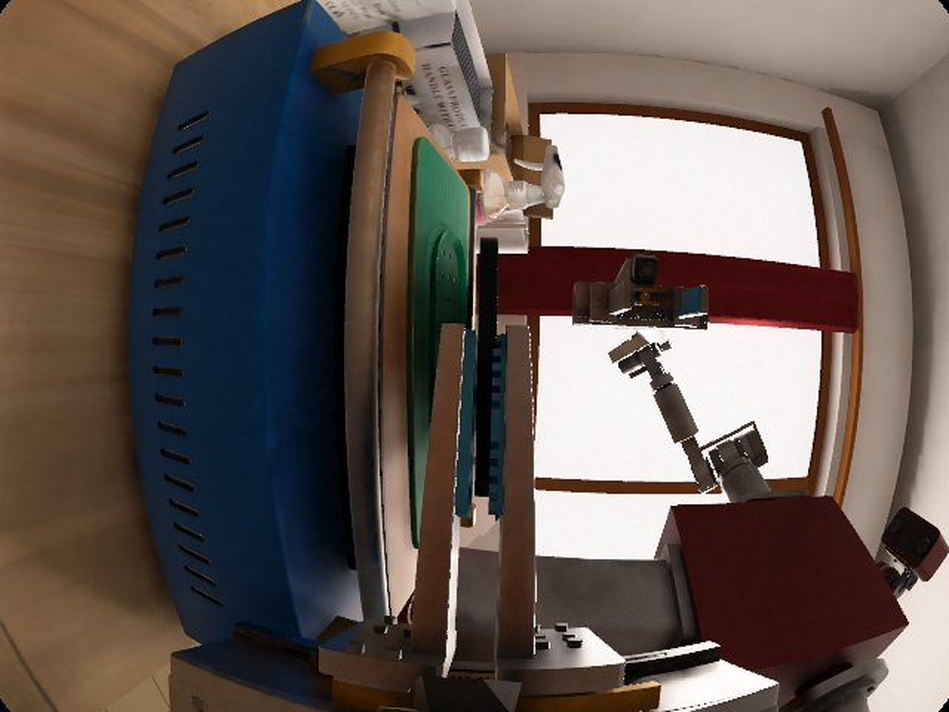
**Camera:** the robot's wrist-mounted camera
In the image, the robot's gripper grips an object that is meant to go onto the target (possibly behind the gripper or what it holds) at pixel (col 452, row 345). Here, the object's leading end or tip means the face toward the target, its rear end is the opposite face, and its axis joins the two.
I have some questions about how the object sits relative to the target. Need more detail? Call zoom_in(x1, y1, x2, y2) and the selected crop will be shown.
zoom_in(240, 10, 700, 470)
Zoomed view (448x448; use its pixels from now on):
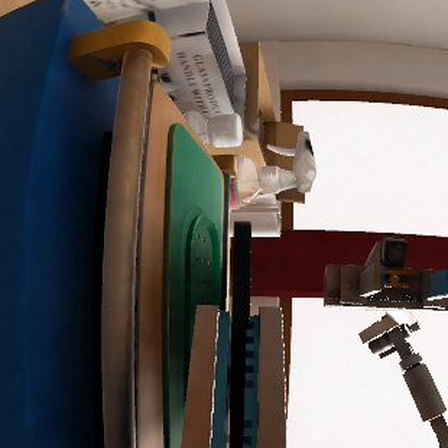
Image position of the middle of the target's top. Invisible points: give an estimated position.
[206, 326]
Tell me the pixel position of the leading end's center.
[238, 326]
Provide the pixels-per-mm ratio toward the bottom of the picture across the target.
2.1
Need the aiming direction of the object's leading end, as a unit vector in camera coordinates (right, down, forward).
[-1.00, -0.03, 0.05]
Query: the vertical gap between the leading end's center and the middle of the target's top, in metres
0.0144
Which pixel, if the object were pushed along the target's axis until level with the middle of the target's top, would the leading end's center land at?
[208, 325]
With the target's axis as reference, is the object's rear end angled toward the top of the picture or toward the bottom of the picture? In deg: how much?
1° up
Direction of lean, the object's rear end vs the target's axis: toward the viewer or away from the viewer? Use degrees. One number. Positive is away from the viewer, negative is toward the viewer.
9
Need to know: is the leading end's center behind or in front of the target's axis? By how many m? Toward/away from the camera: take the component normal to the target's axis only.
Unclear from this view: probably between 0.0050 m in front and 0.0060 m behind. A closer look or another angle would help.
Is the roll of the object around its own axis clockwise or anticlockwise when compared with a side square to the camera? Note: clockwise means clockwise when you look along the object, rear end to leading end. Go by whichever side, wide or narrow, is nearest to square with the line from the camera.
anticlockwise
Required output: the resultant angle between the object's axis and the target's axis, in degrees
9
